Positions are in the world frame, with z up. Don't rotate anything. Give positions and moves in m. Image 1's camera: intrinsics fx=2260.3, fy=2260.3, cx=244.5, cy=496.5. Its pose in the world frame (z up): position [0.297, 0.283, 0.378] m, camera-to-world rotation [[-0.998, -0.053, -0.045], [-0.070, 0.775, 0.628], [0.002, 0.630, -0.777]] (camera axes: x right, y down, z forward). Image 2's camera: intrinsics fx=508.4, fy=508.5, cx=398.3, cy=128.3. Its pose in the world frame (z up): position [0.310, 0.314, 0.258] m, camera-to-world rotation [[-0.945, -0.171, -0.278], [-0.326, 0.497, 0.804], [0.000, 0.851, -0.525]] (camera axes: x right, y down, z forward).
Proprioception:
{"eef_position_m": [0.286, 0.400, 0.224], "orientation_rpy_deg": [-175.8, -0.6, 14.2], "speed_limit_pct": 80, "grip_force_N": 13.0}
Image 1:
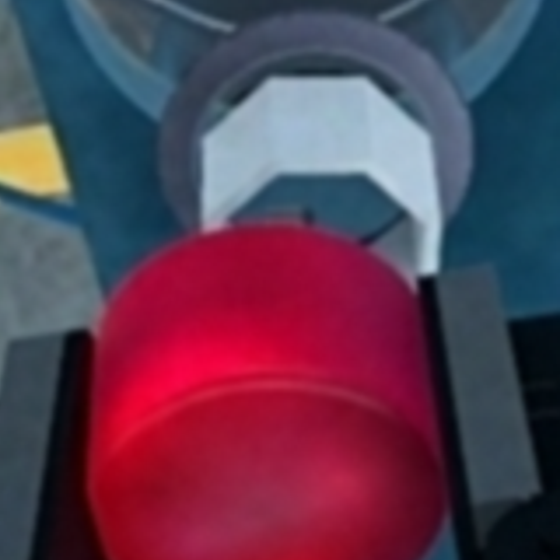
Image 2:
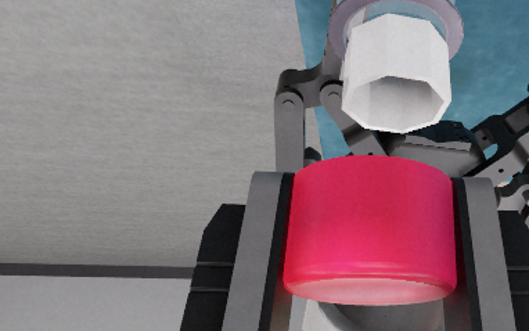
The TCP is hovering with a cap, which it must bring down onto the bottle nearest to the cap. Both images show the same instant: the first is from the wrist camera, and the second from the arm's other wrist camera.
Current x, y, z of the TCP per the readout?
[0.286, 0.400, 0.224]
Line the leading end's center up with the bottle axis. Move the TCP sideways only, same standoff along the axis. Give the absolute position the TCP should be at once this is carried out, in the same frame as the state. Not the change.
[0.280, 0.404, 0.224]
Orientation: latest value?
[-175.8, -0.6, 14.2]
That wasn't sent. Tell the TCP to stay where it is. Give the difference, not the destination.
[0.000, 0.000, 0.000]
